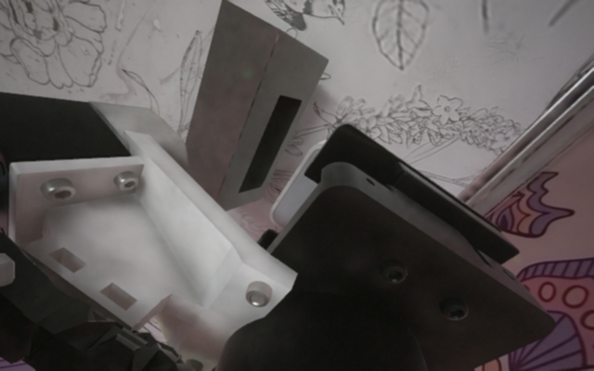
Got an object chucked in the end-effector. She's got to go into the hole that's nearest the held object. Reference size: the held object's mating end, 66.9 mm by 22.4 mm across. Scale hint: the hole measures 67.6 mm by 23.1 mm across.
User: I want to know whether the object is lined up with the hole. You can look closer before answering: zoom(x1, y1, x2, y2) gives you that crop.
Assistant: zoom(170, 40, 370, 240)
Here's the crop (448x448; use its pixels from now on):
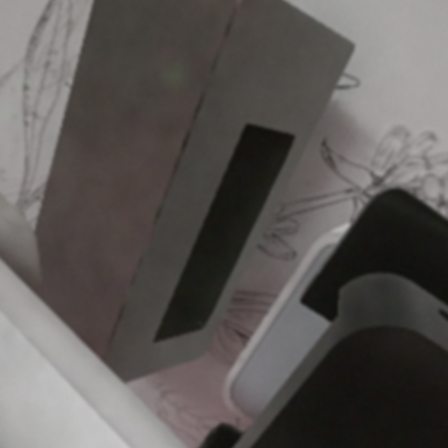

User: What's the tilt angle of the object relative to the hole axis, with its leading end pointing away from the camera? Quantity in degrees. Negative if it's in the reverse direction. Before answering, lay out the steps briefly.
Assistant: Leading end at [278, 307]
10 mm back along its center line: [304, 327]
If it were straight, that would be at [302, 327]
The difference has a component of 2.4 px away from the camera
At about 1.05 px/mm, that's 2.4 / 1.05 = 2.3 mm
Its tail end leans asin(2.3 / 10) = 13° that way, so its leading end points toward the camera
Answer: -13

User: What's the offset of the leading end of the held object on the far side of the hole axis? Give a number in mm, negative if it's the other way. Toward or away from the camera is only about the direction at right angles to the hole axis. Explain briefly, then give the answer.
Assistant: Leading end at [278, 307], hole at [221, 243]
Gap along the axis ≈ 18.0 mm
Pushed straight in, it lands at [237, 273]
Its miss has a component of 30.9 px away from the camera
Scale that way ≈ 1.66 px/mm
Offset = 30.9 / 1.66 = 18.6 mm
Answer: 18.6

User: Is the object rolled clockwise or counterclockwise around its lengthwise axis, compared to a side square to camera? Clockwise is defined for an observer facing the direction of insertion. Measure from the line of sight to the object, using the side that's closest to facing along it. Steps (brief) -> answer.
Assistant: Across its leading end, its midline runs from [232, 376] to [333, 224]
Square to the camera, that would run from [217, 386] to [339, 227]
So it's rolled about 26° counterclockwise
Answer: Counterclockwise

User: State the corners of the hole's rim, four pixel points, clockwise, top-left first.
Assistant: [245, 122], [297, 135], [204, 328], [152, 343]

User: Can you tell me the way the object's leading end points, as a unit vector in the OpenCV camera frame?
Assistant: [-0.78, -0.61, 0.12]

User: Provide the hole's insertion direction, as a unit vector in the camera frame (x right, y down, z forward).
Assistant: [-0.72, -0.61, 0.34]

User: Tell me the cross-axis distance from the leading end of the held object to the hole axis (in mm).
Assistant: 18.9 mm
